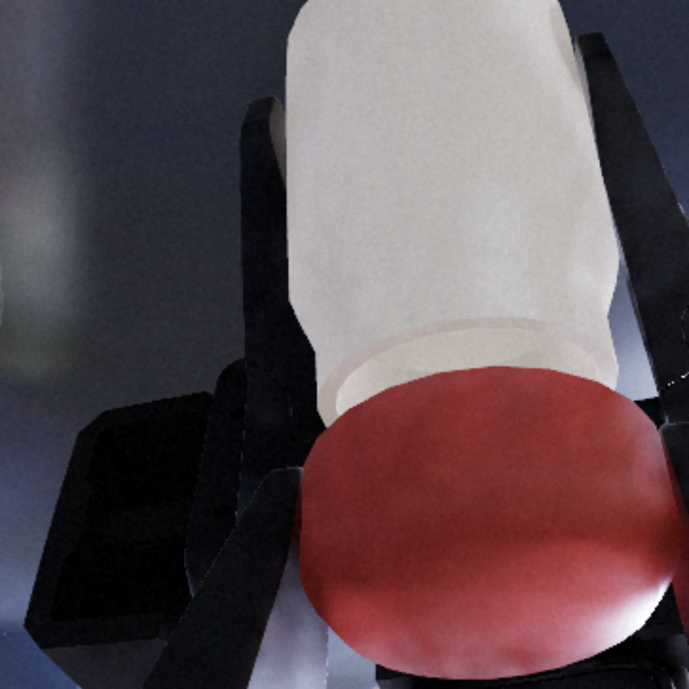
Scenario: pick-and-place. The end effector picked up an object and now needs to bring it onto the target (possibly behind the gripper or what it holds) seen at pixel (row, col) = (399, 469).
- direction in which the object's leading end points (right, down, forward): [-0.10, -0.78, 0.62]
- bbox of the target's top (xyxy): [318, 318, 616, 460]
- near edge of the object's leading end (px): (470, 367)
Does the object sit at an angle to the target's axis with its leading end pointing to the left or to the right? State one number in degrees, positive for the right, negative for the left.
1
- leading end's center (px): (484, 486)
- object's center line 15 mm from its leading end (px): (496, 603)
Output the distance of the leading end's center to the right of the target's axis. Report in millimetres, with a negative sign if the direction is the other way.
0.5
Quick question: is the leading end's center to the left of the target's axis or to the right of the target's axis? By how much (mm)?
right, 0.5 mm
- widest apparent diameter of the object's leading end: 364 px
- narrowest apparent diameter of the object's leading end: 204 px
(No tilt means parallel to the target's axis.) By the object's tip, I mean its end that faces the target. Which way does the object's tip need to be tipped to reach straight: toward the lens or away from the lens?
Toward the lens, by 12°.
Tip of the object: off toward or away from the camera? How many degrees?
Away, 12°
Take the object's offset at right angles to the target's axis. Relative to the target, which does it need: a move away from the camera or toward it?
toward
